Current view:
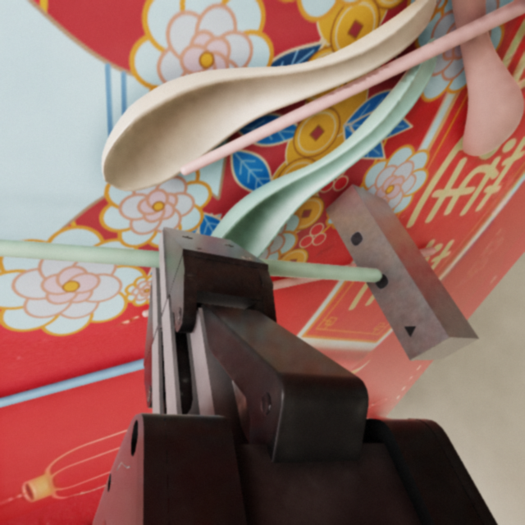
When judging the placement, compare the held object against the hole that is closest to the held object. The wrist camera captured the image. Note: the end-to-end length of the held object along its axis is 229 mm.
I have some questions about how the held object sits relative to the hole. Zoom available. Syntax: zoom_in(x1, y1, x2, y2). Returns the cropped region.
zoom_in(310, 230, 410, 330)
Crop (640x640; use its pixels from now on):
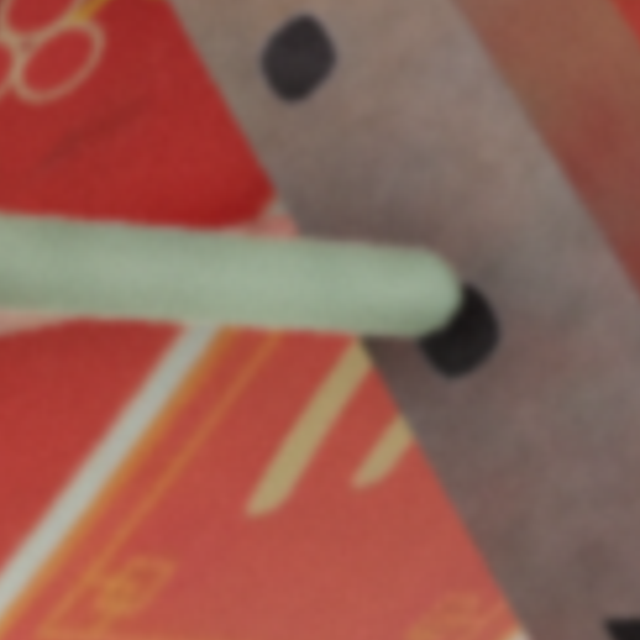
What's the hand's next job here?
Swing the held object's back end 6 degrees toward the top of the picture and 13 degrees to the near side, pivoting on its leading end. Shift the held object 2.4 mm toward the bottom of the picture. Then guide it straight in.
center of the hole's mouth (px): [457, 330]
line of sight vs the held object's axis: 44 degrees
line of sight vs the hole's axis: 30 degrees
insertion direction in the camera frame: [0.71, 0.14, 0.69]
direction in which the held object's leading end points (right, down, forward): [0.86, 0.07, 0.50]
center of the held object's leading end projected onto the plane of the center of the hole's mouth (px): [460, 298]
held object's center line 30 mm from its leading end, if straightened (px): [214, 241]
